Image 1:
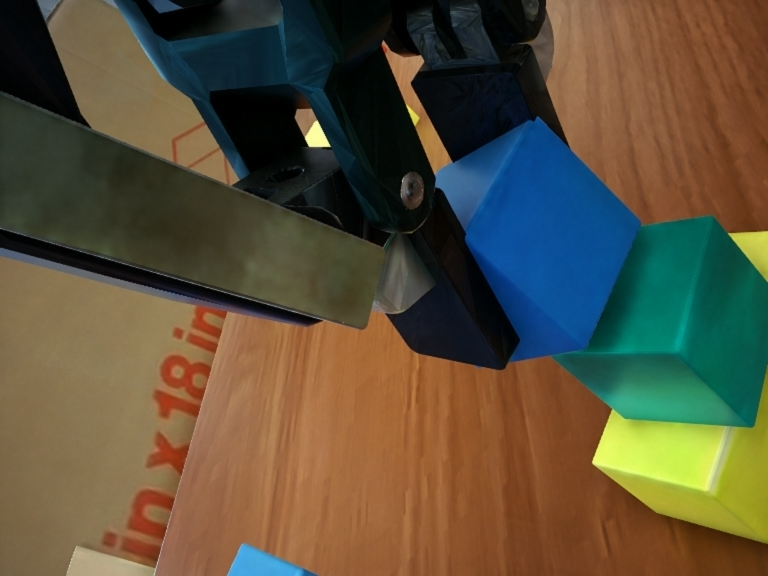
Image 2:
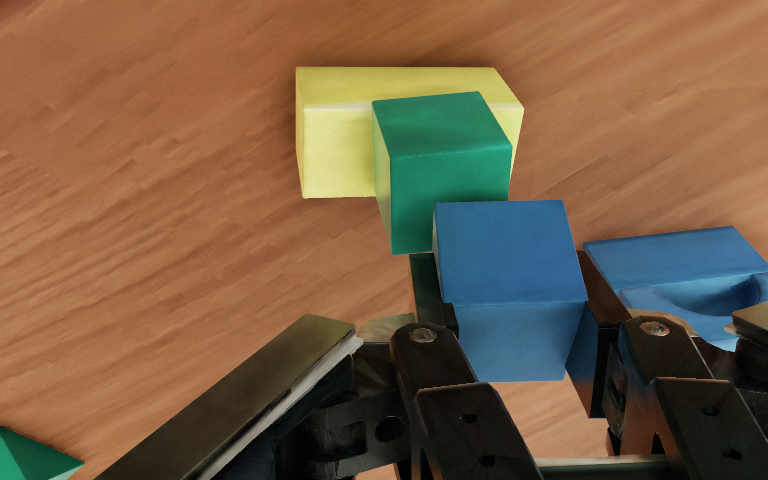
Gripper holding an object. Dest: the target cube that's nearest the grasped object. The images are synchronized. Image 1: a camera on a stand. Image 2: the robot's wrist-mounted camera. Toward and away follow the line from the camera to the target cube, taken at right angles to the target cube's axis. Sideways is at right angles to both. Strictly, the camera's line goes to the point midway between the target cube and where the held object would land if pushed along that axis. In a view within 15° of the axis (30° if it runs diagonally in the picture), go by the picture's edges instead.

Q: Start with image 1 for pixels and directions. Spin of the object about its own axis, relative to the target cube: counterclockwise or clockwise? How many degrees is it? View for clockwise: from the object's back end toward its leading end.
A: 1° counterclockwise
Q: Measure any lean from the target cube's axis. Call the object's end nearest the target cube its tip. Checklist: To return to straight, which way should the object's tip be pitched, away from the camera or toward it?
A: The tip should be pitched 14° away from the camera.
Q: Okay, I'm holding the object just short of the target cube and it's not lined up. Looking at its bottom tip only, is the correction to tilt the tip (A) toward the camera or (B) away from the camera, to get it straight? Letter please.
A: B
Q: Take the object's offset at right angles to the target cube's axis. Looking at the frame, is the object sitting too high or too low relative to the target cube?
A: Too low
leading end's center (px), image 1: (557, 299)
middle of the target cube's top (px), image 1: (625, 285)
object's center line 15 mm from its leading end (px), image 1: (502, 248)
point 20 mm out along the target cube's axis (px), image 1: (565, 226)
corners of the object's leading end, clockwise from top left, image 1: (534, 259), (644, 222), (587, 351), (477, 369)
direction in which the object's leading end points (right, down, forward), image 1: [0.73, 0.62, 0.29]
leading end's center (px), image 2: (492, 244)
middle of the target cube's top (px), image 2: (450, 203)
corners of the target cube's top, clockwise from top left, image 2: (389, 157), (514, 144), (505, 244), (391, 257)
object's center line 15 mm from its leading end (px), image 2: (500, 294)
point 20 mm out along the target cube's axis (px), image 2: (472, 253)
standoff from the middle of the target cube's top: 9.2 mm
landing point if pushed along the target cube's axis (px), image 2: (482, 222)
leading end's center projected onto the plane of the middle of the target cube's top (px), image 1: (584, 323)
